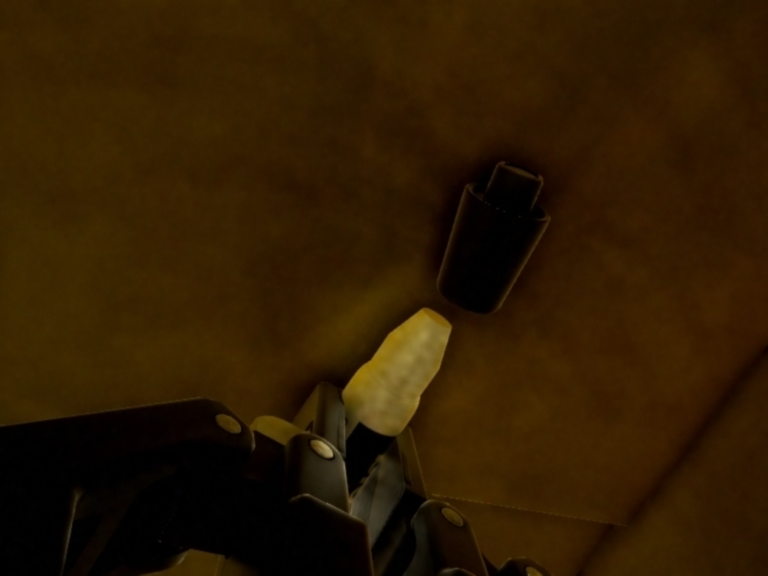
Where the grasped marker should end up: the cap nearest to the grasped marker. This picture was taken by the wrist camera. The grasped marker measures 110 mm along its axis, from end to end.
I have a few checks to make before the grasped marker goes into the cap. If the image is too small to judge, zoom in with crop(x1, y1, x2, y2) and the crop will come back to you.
crop(260, 190, 560, 490)
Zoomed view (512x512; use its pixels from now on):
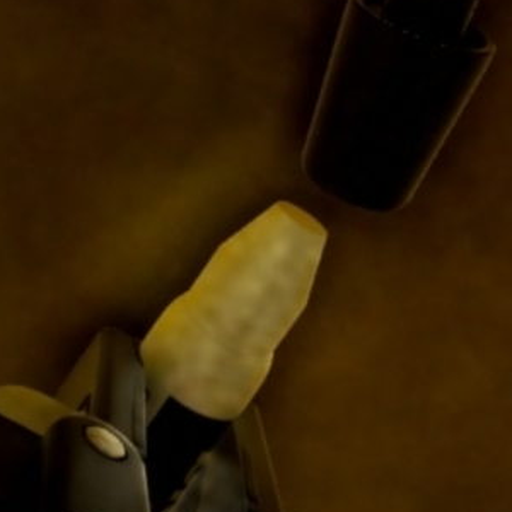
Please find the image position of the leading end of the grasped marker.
[302, 218]
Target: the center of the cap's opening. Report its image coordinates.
[355, 178]
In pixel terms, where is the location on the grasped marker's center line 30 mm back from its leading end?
[186, 385]
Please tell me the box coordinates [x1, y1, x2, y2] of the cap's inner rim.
[303, 149, 406, 209]
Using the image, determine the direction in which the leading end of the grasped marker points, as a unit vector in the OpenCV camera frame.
[0.53, -0.81, -0.25]
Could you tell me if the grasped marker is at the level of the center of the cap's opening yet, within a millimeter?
no
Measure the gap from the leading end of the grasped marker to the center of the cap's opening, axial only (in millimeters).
8 mm
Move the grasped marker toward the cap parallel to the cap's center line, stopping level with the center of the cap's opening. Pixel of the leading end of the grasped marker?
[322, 169]
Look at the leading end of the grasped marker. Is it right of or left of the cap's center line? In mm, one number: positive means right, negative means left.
-4
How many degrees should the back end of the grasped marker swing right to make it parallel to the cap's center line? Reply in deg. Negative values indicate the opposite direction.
+12
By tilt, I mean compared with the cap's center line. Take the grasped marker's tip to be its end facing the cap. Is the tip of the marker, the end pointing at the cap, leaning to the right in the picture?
Yes
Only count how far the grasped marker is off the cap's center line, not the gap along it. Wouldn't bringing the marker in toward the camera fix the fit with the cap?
No
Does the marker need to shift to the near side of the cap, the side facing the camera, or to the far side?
far
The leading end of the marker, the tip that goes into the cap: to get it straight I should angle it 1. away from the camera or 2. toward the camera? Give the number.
2
